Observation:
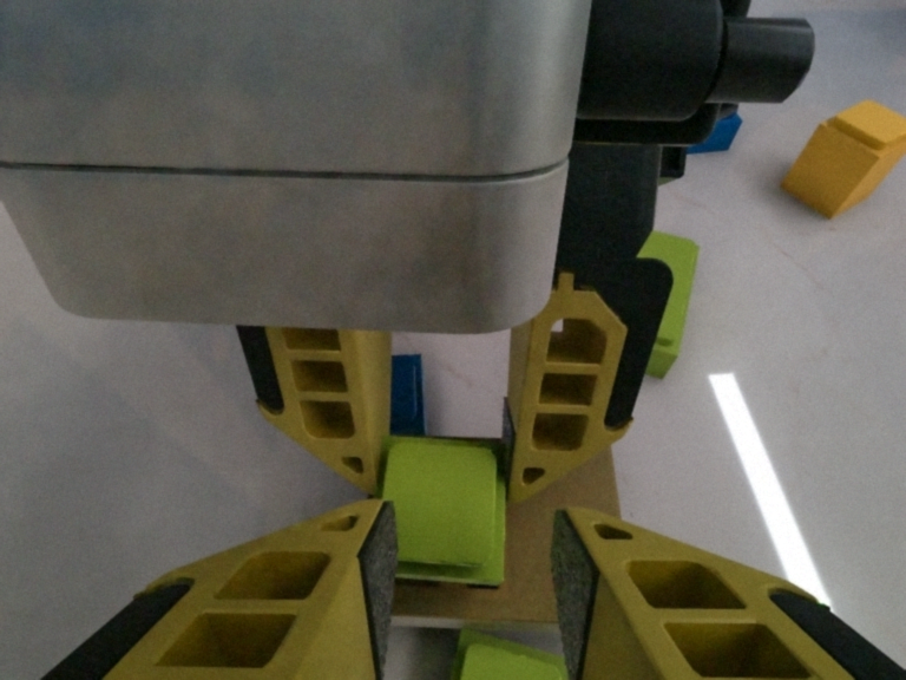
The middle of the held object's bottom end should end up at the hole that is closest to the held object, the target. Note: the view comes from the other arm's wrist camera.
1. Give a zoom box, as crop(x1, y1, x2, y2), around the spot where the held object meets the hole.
crop(330, 450, 560, 680)
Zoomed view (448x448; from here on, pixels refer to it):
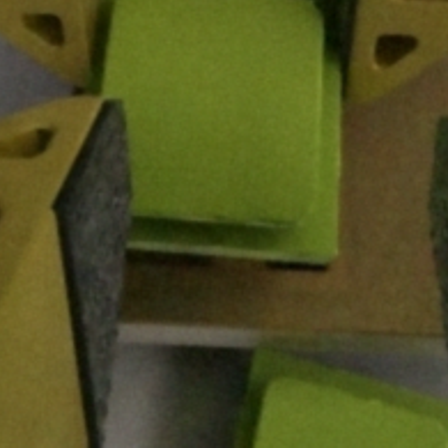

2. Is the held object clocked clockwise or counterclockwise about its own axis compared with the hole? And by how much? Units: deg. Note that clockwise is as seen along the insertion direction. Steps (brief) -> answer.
Across its lower end, its midline runs from x=104, y=121 to x=329, y=138
Matched to the hole, that would run from x=104, y=125 to x=329, y=134
So it's rolled about 2° clockwise
Answer: Clockwise, 2 deg

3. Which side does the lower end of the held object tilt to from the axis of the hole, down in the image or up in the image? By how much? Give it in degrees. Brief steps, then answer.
Lower end at x=216, y=129
20 mm back along its center line: x=211, y=102
If it were straight, that would be at x=209, y=87
The difference has a component of 14.7 px down in the image
At about 8.19 px/mm, that's 14.7 / 8.19 = 1.8 mm
Its top leans asin(1.8 / 20) = 5° that way, so its lower end points up in the image
Answer: Up, 5 deg

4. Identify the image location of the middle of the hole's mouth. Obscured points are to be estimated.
x=220, y=147

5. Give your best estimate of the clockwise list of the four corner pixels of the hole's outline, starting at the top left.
x=124, y=37, x=327, y=44, x=329, y=272, x=99, y=262

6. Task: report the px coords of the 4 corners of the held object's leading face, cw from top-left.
x=119, y=10, x=332, y=25, x=325, y=264, x=87, y=244

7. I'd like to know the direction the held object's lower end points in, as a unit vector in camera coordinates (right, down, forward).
[0.01, 0.48, 0.88]

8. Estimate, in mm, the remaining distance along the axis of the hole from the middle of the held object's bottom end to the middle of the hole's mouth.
Unclear when looking along the axis: roughly 0 to 14 mm. A look from the side would settle it.

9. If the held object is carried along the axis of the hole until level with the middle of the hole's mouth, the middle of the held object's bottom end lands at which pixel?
x=219, y=147
